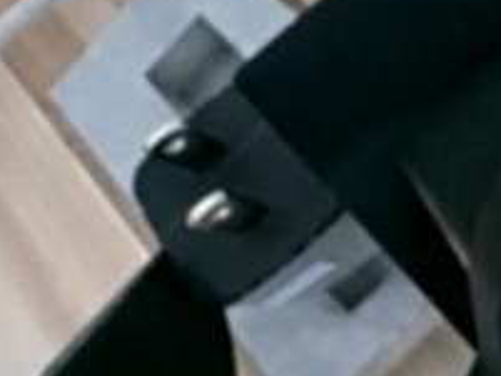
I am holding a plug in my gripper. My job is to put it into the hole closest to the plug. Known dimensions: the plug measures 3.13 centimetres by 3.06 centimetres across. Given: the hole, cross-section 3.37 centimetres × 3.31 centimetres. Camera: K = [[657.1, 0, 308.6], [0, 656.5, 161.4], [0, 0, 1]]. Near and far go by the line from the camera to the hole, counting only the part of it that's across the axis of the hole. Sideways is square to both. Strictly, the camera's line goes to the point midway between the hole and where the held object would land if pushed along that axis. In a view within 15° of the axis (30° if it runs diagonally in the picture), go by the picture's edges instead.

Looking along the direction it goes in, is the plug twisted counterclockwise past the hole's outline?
No.
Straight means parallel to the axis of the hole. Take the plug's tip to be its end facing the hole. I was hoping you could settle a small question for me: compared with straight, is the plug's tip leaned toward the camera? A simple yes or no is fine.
No
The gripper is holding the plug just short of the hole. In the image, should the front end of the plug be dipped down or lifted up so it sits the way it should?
down
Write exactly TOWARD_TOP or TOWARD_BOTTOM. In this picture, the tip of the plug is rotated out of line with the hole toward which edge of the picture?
TOWARD_TOP
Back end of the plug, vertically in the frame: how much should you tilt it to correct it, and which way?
2.0°, up
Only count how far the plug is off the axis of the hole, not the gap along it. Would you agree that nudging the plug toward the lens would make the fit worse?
No
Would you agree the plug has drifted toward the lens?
No
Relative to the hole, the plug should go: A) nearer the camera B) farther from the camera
A
